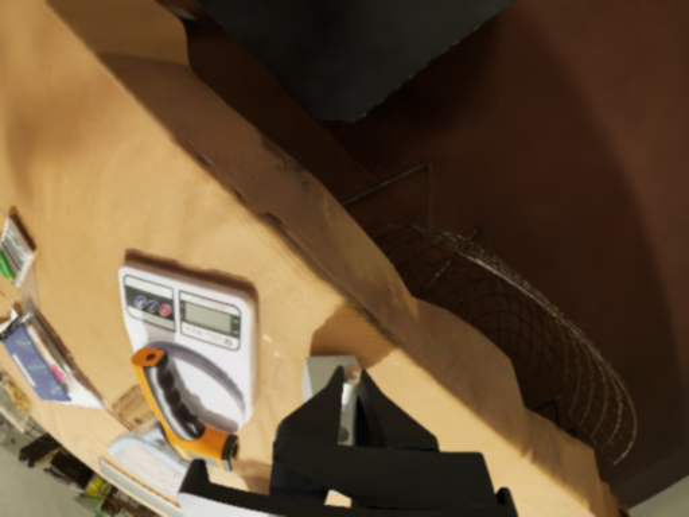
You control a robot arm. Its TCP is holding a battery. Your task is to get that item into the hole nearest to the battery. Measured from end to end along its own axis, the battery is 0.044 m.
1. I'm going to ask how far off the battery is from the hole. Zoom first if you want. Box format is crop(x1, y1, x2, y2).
crop(260, 320, 400, 460)
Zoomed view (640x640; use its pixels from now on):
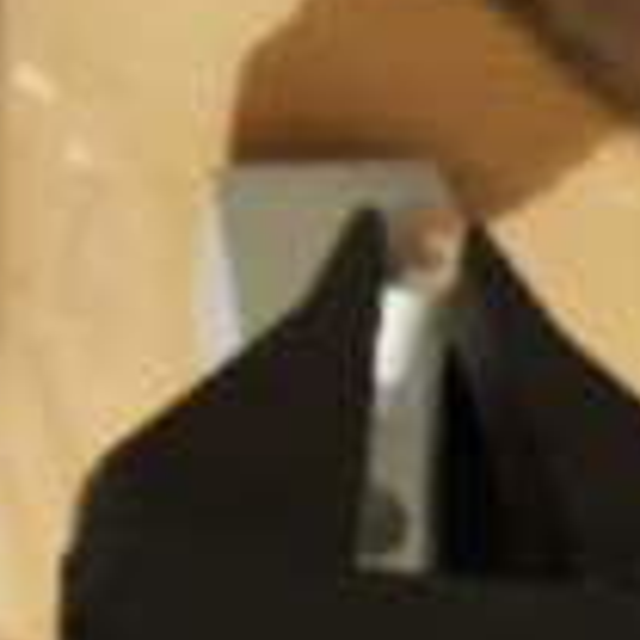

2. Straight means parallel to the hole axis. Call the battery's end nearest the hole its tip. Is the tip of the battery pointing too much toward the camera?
No

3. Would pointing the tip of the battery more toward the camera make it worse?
No
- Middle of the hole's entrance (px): [362, 519]
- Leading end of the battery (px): [379, 390]
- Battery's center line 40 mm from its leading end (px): [417, 258]
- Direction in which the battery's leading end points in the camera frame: [-0.11, 0.73, 0.68]
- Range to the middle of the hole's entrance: 24.4 cm
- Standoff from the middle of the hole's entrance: 34 mm
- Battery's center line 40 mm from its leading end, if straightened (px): [438, 197]
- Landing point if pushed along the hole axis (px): [340, 514]
